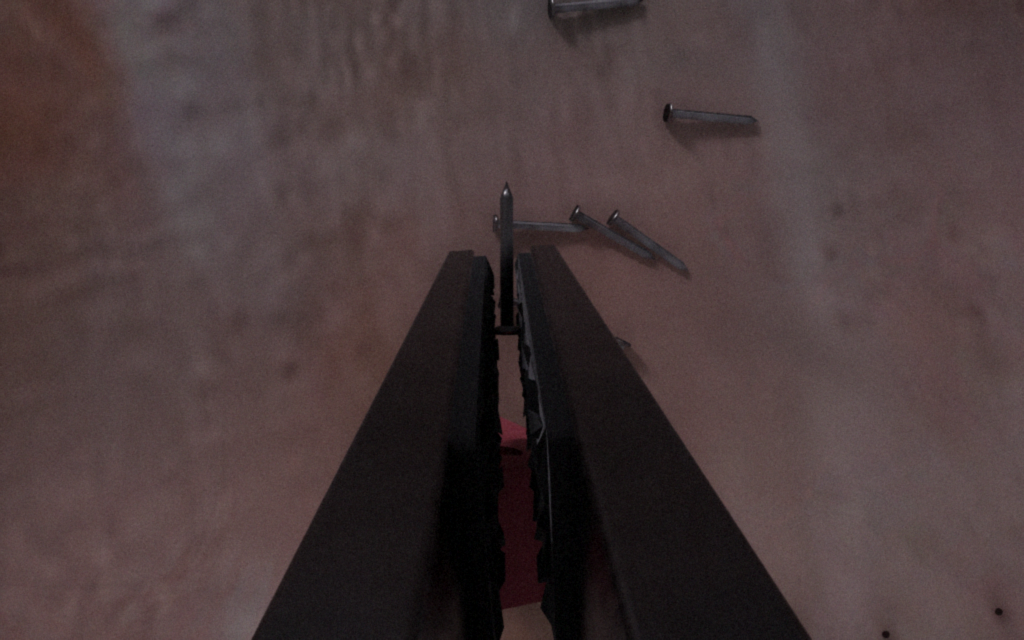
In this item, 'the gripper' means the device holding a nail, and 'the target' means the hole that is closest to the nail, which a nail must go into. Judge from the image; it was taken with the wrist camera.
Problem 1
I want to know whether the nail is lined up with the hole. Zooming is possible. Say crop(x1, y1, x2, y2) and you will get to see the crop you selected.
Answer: crop(320, 90, 750, 520)
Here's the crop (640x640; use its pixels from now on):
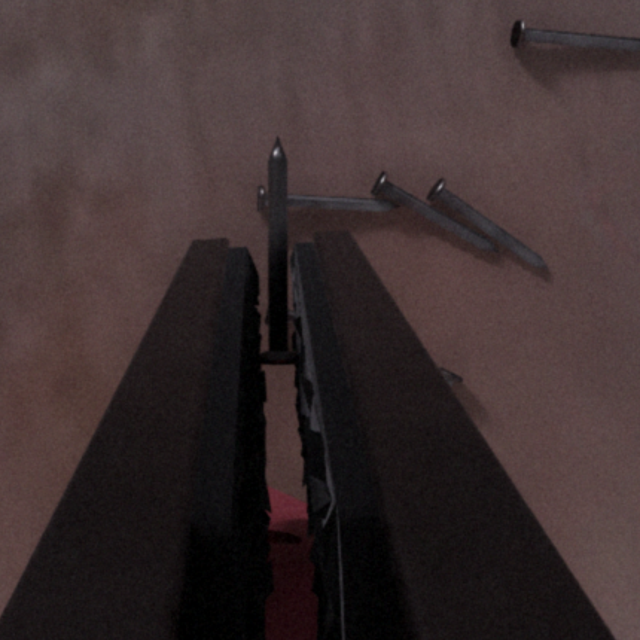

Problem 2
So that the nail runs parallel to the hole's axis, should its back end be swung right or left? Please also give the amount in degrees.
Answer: 8° right

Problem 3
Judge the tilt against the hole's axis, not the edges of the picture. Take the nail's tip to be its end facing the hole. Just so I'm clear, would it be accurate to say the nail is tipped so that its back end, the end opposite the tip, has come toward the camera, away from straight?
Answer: Yes

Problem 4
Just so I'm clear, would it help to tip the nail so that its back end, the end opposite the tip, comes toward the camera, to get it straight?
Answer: No

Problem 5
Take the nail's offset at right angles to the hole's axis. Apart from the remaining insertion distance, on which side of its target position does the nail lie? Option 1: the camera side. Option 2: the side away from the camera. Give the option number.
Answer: 1

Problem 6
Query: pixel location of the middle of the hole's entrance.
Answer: (277, 536)

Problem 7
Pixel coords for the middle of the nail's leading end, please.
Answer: (278, 362)

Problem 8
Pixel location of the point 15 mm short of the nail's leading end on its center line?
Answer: (278, 222)

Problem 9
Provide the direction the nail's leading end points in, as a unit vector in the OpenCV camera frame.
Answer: [0.00, 1.00, 0.09]

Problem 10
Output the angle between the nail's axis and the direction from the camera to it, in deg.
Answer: 83

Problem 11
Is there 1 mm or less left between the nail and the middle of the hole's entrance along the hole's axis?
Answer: No

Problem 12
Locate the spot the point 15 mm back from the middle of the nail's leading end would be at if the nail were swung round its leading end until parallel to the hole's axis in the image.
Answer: (297, 225)

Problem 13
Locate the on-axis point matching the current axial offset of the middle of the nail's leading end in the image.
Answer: (301, 364)

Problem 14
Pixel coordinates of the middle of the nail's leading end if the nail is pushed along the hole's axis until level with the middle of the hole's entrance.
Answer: (254, 540)
